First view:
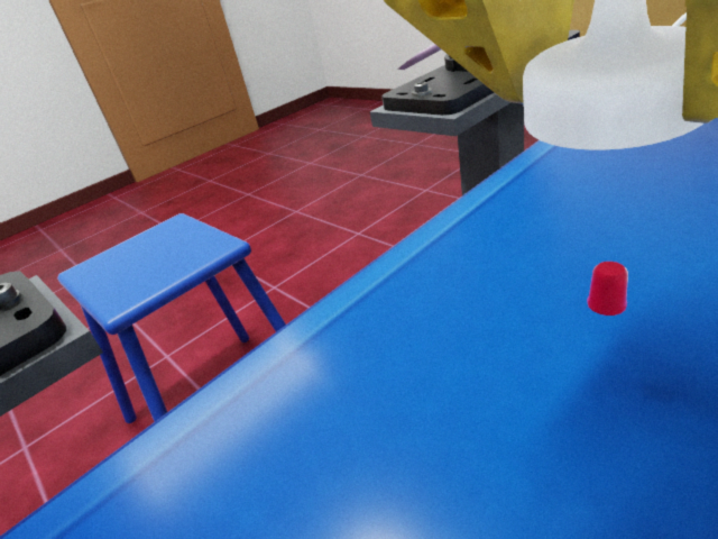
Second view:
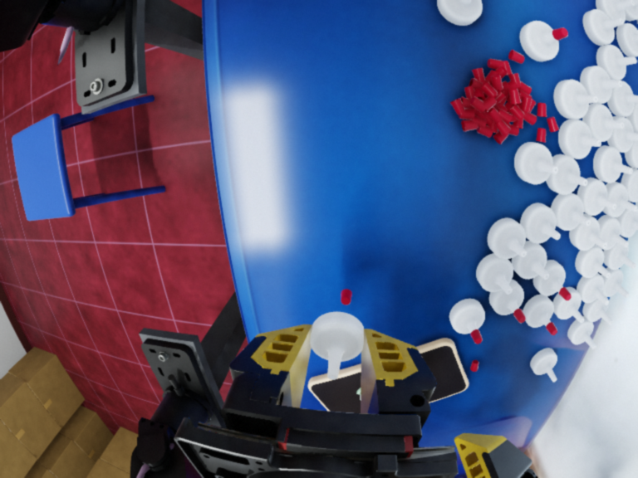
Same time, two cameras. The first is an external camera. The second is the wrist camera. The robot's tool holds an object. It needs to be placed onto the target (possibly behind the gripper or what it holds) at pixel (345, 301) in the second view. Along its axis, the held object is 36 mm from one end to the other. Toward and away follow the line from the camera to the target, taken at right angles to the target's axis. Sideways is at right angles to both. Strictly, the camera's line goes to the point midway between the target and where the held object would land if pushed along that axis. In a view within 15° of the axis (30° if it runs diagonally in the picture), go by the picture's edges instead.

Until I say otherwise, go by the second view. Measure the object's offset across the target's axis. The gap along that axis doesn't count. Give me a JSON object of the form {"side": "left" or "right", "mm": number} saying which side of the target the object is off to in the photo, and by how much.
{"side": "left", "mm": 3}
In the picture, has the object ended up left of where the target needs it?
Yes
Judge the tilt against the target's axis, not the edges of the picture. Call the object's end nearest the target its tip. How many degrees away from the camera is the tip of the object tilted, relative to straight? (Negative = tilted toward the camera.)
-4°
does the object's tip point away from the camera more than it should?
no
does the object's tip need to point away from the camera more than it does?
yes
